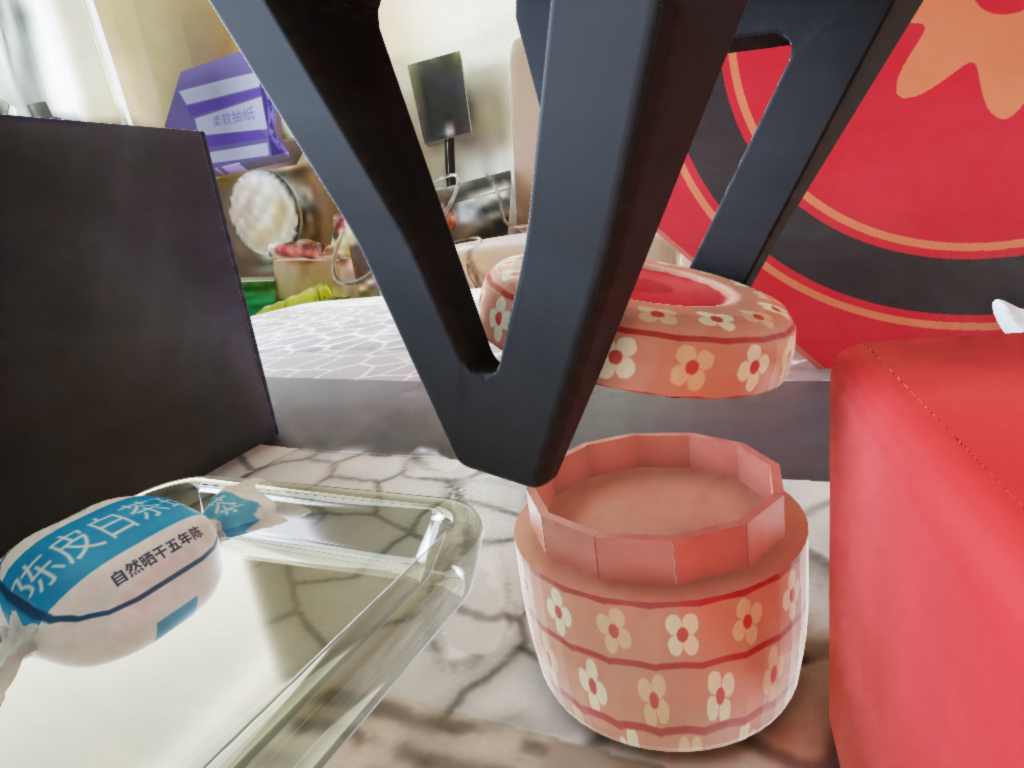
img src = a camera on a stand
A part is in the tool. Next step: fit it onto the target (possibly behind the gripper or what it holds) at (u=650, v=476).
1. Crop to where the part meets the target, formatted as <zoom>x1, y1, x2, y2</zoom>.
<zoom>400, 170, 850, 620</zoom>
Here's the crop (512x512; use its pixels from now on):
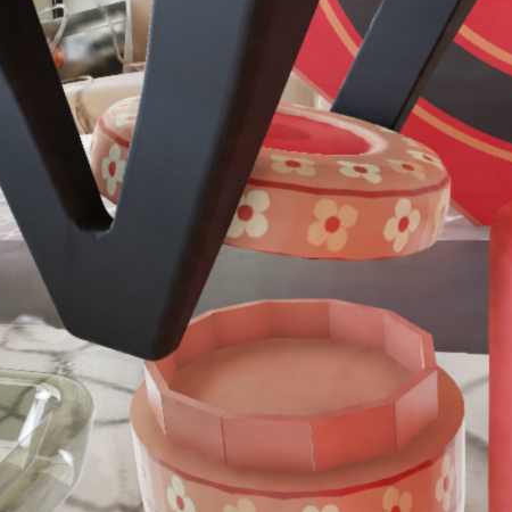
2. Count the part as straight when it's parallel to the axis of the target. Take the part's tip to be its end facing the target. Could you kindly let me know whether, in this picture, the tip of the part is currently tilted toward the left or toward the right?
The tip is tilted toward the left.
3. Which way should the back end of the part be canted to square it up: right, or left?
It should be canted left.
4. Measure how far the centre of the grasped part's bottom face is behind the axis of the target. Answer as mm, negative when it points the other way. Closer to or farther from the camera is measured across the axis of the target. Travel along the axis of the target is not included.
0.3
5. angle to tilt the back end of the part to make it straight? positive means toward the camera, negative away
-4°
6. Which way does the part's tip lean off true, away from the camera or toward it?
Away
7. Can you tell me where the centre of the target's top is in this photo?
[284, 348]
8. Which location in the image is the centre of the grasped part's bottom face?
[258, 190]
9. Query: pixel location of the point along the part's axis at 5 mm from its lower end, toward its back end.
[266, 153]
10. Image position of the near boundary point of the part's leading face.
[258, 251]
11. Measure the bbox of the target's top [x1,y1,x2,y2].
[145, 297, 436, 421]
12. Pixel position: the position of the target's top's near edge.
[292, 422]
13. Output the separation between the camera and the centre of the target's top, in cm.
10.3 cm
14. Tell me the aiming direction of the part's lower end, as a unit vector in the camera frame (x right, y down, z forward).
[-0.12, 0.92, 0.37]
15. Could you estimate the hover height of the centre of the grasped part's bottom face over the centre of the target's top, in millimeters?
22.7 mm
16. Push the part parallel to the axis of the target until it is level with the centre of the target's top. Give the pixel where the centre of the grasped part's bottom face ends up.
[272, 348]
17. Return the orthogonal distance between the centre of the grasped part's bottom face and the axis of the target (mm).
1.7 mm
